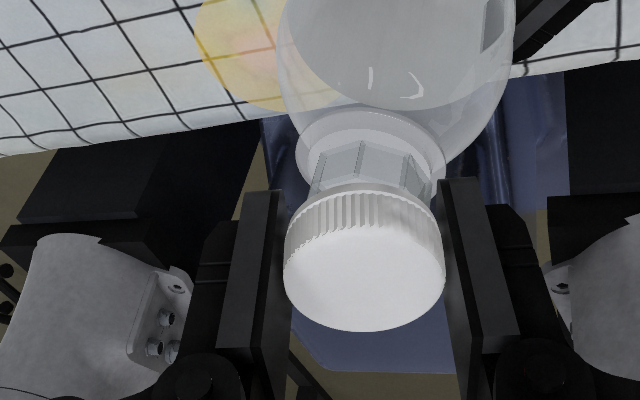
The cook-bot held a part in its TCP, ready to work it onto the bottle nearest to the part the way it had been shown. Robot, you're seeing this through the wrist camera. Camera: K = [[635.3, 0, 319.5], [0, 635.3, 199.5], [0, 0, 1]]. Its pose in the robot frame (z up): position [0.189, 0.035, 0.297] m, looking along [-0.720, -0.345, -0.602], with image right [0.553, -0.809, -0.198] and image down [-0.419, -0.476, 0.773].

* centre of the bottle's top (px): (364, 214)
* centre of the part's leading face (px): (362, 238)
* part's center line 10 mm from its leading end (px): (363, 278)
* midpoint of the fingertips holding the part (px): (362, 242)
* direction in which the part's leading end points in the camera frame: [0.02, -0.68, 0.73]
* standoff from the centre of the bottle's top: 3.8 mm
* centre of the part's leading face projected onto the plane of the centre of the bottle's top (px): (365, 222)
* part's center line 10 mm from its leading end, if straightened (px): (353, 282)
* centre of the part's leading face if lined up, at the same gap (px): (361, 229)

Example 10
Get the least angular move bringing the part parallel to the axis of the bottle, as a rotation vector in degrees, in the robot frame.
[-3, -13, 0]

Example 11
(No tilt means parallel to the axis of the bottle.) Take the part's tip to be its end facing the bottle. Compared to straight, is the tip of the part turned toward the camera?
No

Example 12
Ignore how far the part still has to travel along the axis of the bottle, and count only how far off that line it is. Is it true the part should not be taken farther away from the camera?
Yes

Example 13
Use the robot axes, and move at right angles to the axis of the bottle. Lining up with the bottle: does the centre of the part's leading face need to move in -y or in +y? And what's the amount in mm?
+y, 1.7 mm

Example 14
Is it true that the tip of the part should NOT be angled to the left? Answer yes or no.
yes

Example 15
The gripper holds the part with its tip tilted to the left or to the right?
The tip is tilted to the left.

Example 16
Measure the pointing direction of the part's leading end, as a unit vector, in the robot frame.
[-0.23, 0.05, -0.97]
